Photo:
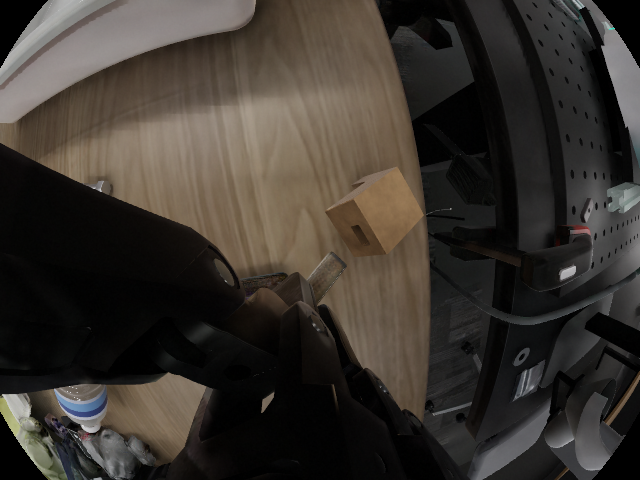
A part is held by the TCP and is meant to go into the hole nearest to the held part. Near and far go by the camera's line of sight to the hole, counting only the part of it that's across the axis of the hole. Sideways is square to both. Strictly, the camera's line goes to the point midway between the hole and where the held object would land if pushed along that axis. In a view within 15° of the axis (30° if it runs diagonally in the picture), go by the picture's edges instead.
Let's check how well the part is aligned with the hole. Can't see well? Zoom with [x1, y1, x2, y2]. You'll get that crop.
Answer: [280, 200, 380, 300]
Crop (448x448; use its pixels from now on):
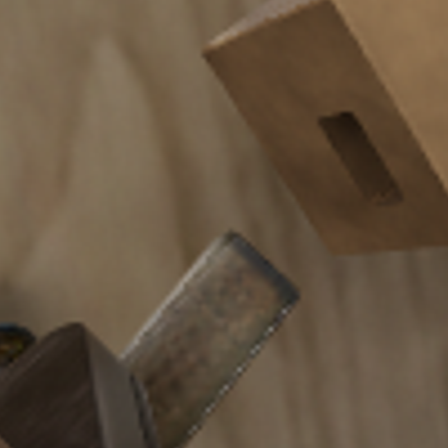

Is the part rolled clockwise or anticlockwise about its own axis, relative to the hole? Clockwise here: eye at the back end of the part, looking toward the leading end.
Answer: anticlockwise

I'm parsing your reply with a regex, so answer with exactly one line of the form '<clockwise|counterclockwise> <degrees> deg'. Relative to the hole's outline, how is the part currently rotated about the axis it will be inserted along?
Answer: counterclockwise 12 deg

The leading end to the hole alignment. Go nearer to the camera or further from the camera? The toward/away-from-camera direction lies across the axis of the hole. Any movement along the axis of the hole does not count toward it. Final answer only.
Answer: nearer

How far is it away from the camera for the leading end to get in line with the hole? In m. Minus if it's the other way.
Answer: -0.010

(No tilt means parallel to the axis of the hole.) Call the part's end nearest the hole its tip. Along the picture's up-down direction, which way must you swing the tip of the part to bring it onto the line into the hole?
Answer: Downward

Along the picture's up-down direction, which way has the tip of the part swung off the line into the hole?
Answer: Upward

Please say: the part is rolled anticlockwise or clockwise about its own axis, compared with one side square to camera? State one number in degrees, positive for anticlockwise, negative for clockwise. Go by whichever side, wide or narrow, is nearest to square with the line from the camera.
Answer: -10
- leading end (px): (258, 265)
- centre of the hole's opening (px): (361, 160)
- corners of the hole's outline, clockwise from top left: (315, 119), (351, 110), (408, 202), (370, 208)
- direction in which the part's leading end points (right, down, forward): [0.59, -0.67, 0.45]
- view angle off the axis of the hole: 57°
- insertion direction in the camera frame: [0.71, -0.56, 0.43]
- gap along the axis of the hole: 0.010 m
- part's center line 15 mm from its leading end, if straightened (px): (141, 367)
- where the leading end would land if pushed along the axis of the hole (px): (328, 204)
